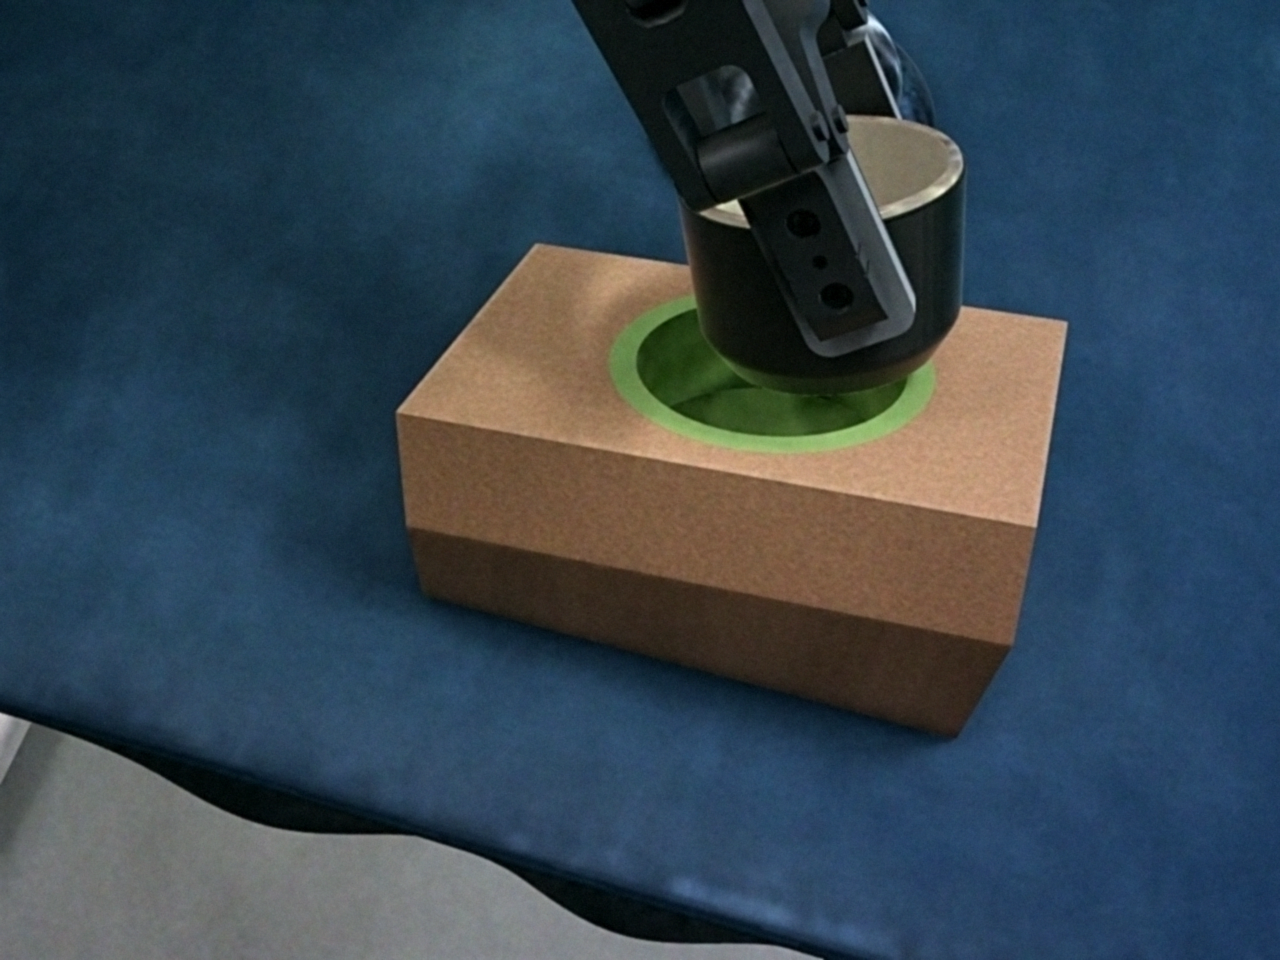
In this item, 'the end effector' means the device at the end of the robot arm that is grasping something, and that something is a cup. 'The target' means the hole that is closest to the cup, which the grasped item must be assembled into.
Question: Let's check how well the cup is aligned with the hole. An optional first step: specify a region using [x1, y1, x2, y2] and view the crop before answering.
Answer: [420, 30, 1160, 770]
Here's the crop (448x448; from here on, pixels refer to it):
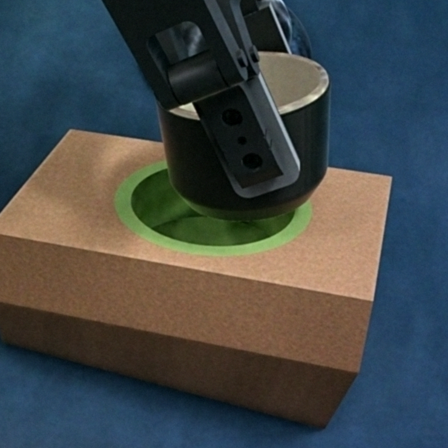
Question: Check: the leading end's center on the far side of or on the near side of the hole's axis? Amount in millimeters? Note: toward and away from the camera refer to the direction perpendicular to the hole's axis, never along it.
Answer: Near side, 1 mm
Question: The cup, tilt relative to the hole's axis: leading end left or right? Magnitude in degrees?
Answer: Right, 8.3 degrees
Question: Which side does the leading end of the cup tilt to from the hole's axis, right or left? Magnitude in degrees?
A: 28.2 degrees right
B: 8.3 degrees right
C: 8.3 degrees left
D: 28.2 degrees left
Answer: B
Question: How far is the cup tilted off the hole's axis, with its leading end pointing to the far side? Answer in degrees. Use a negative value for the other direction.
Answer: -0.7
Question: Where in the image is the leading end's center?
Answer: [248, 189]
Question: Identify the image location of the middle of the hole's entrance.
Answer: [212, 201]
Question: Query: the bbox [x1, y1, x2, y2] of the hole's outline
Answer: [130, 163, 294, 246]
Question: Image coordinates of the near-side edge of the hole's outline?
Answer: [207, 245]
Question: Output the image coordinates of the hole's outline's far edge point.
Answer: [216, 163]
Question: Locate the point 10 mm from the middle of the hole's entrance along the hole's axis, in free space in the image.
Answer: [214, 178]
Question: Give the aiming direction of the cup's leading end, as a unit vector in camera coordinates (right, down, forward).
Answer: [0.13, 0.83, 0.54]
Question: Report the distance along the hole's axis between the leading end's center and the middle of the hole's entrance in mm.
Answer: 7 mm
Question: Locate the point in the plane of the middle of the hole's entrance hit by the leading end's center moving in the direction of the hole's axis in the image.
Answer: [247, 205]
